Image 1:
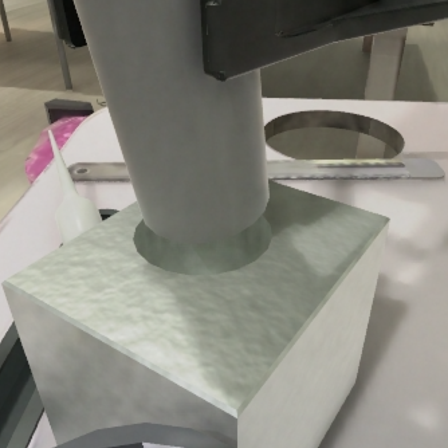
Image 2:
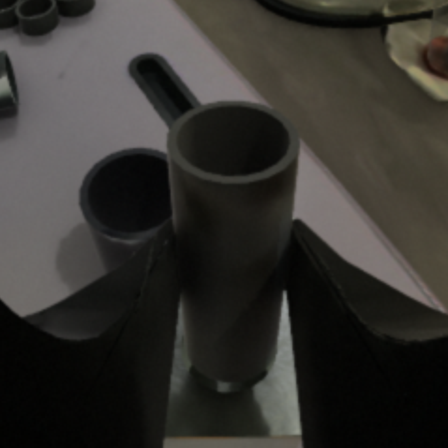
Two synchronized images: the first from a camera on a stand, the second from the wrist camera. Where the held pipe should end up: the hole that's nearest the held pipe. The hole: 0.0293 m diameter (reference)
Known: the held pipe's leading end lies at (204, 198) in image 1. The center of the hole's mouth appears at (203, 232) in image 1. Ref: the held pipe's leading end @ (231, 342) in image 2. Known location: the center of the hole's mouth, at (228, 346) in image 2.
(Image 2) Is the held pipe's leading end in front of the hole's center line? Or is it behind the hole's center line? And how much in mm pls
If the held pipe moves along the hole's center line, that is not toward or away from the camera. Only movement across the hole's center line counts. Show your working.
Image 2: lower end at (231, 342), hole at (228, 346)
Image 1: lower end at (204, 198), hole at (203, 232)
Let g be the gap along the axis, d the offset away from image 2's camera, and s the offset to the right in image 2
s ≈ 0.6 mm
In image 2 it looks 1.2 mm out along the axis: 0.35 g + 0.94 d = 1.2
In image 1 it looks 7.1 mm out along the axis: 0.83 g - 0.42 d + 0.36 s = 7.1
Solving: g = 7.5 mm, d = -1.5 mm
Answer: 1.5 mm in front
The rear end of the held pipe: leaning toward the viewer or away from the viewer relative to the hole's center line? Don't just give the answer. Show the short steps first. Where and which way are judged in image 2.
If it were straight, the held pipe would be seen about 21° from end-on
It's seen about 32° from end-on
Its rear end leans 32 - 21 = 11° away from the viewer, so its lower end points toward the viewer
Answer: Away
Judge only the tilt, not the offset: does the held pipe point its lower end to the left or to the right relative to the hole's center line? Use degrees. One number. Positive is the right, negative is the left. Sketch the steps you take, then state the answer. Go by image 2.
Lower end at (231, 342)
50 mm back along its center line: (232, 226)
If it were straight, that would be at (233, 261)
The difference has a component of 1.4 px to the left
At about 4.44 px/mm, that's 1.4 / 4.44 = 0.3 mm
Its rear end leans asin(0.3 / 50) = 0° that way
Answer: 0
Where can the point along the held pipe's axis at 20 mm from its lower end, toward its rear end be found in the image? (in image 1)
(188, 112)
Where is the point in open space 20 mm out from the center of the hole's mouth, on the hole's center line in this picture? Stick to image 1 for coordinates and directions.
(199, 145)
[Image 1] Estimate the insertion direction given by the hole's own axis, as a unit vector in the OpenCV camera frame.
[-0.02, 0.82, 0.57]
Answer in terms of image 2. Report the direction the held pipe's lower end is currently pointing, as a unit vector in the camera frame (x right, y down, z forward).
[0.04, 0.75, 0.66]
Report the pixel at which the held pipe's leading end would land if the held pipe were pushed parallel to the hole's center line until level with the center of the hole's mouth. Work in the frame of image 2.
(230, 351)
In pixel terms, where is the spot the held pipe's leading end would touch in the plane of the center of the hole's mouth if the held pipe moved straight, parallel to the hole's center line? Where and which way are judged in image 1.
(205, 228)
